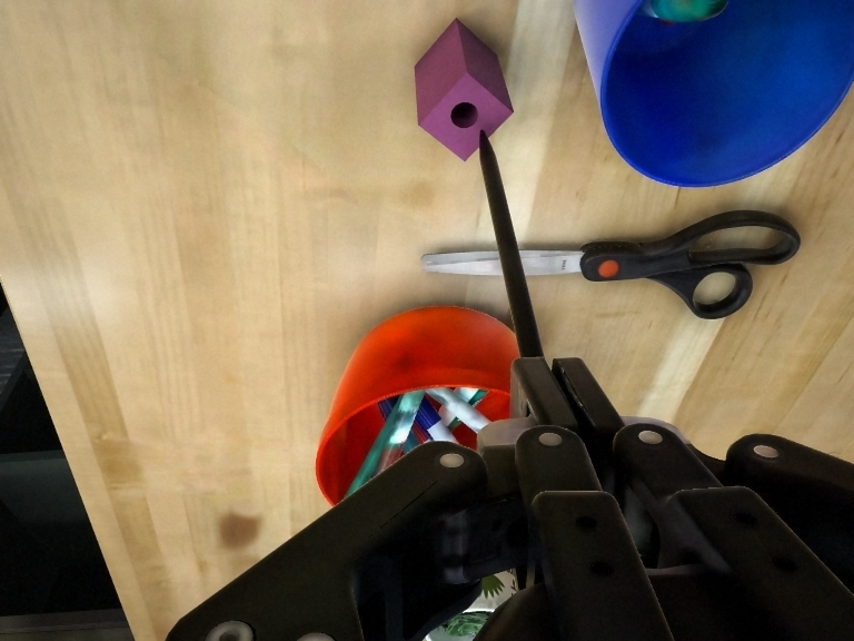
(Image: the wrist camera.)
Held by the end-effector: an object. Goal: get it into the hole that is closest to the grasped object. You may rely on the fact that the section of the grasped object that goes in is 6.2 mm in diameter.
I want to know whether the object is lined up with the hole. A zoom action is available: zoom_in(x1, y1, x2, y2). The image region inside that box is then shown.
zoom_in(420, 80, 540, 200)
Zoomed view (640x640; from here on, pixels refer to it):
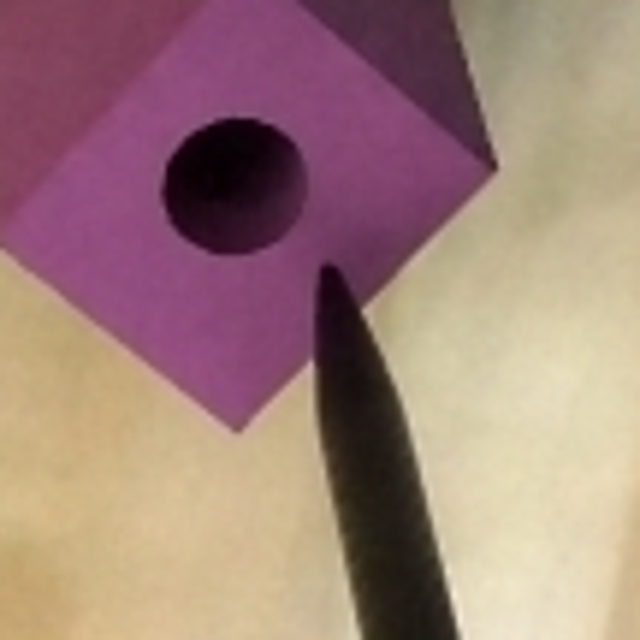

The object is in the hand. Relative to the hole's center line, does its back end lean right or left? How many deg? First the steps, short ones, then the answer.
Leading end at [328, 273]
30 mm back along its center line: [376, 492]
If it were straight, that would be at [372, 482]
The difference has a component of 2.5 px right
At about 15.2 px/mm, that's 2.5 / 15.2 = 0.2 mm
Its back end leans asin(0.2 / 30) = 0° that way
=> 0°

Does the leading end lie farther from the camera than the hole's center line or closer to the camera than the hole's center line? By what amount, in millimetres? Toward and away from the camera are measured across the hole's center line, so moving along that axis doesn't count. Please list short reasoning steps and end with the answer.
Leading end at [328, 273], hole at [235, 187]
Gap along the axis ≈ 0.5 mm
Pushed straight in, it lands at [327, 269]
Its miss has a component of 100.4 px farther from the camera
Scale that way ≈ 12.88 px/mm
Offset = 100.4 / 12.88 = 7.8 mm
=> farther, 7.8 mm

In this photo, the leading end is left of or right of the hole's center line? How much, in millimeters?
right, 5.4 mm

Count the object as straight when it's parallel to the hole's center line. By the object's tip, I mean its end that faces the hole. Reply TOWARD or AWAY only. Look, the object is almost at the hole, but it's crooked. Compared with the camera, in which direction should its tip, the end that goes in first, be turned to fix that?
AWAY

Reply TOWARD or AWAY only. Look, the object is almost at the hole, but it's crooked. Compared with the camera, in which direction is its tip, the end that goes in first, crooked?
TOWARD
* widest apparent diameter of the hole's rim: 148 px
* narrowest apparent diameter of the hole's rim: 136 px
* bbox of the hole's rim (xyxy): [162, 118, 307, 255]
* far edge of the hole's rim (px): [248, 254]
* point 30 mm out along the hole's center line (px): [271, 393]
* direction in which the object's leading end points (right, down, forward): [-0.05, -0.68, 0.73]
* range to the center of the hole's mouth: 27.7 cm
